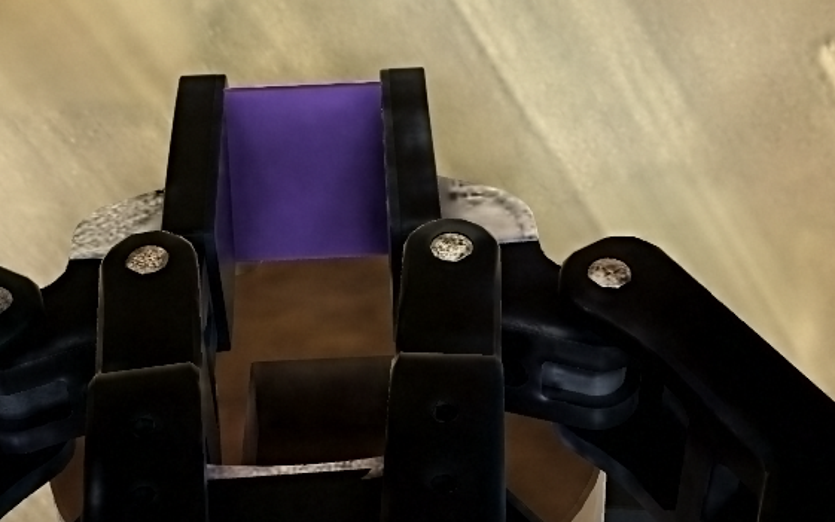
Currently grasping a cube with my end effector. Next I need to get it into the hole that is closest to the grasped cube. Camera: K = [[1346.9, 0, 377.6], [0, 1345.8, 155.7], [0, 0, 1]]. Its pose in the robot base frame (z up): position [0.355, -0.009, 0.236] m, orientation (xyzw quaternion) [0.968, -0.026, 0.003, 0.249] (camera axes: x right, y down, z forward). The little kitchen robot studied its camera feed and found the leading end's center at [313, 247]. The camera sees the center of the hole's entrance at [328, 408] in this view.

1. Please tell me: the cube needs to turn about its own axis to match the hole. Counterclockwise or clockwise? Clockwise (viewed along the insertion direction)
clockwise

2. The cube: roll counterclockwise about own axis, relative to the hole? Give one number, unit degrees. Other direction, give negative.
2

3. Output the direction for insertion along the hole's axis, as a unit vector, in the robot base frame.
[0.00, -1.00, 0.00]

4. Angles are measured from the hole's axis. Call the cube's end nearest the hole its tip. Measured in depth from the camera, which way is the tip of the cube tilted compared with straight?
Toward the camera

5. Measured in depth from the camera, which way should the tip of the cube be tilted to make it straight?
Away from the camera

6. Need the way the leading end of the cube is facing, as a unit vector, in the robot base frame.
[-0.01, -0.91, 0.42]

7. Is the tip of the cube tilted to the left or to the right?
The tip is tilted to the left.

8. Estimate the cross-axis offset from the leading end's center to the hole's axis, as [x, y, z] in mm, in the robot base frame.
[0.2, 0.0, -0.2]

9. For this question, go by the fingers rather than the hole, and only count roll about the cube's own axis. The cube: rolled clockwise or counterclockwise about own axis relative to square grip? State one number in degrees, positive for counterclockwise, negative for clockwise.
1

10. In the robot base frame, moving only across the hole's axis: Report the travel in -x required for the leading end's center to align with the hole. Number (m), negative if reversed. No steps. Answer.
0.000

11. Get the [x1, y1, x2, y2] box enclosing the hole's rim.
[240, 354, 413, 468]

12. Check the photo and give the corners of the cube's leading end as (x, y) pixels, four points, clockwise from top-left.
[237, 241], [392, 233], [399, 255], [225, 263]

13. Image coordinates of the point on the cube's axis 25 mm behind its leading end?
[306, 87]

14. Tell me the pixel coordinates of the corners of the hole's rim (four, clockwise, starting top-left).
[251, 361], [406, 354], [413, 460], [240, 468]

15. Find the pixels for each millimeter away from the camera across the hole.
3.8

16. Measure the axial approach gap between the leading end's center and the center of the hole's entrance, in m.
0.032 m

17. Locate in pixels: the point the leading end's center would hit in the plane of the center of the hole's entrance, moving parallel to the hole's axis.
[326, 409]

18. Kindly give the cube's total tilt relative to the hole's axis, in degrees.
25 degrees
